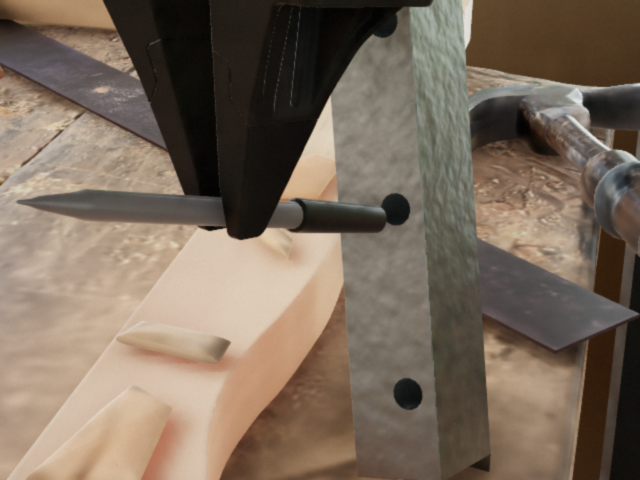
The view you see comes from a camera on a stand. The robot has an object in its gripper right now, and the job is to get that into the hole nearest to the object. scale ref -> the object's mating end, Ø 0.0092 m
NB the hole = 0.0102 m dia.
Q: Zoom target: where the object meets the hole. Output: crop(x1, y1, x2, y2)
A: crop(300, 100, 460, 260)
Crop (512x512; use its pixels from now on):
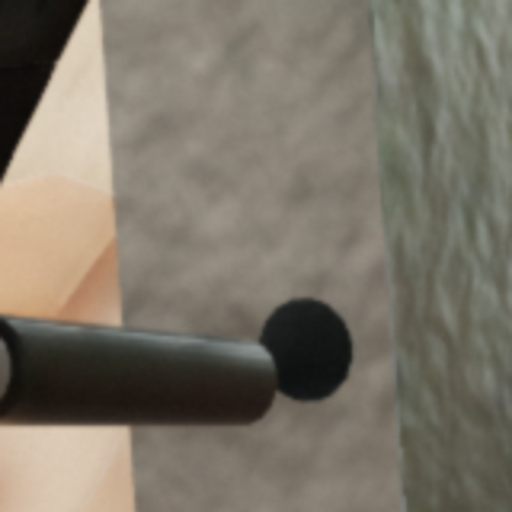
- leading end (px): (249,382)
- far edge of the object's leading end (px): (212,389)
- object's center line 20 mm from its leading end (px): (129,376)
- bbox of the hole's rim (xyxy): [259, 298, 352, 401]
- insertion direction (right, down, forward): [0.49, -0.10, 0.86]
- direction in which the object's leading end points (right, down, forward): [0.58, 0.02, 0.81]
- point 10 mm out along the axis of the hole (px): (259,358)
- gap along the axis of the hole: 20.1 mm
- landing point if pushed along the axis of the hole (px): (343,365)
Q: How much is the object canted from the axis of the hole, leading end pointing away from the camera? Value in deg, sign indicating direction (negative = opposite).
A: -5
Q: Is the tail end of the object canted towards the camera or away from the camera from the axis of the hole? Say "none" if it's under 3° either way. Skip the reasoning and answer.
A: away
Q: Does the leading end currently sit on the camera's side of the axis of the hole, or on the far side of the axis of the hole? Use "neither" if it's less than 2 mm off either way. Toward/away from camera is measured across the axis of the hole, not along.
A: camera's side
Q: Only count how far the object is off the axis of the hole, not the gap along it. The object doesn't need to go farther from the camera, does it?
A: Yes, it does.
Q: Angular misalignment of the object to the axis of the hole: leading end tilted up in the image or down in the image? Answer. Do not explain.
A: down
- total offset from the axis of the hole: 4.3 mm
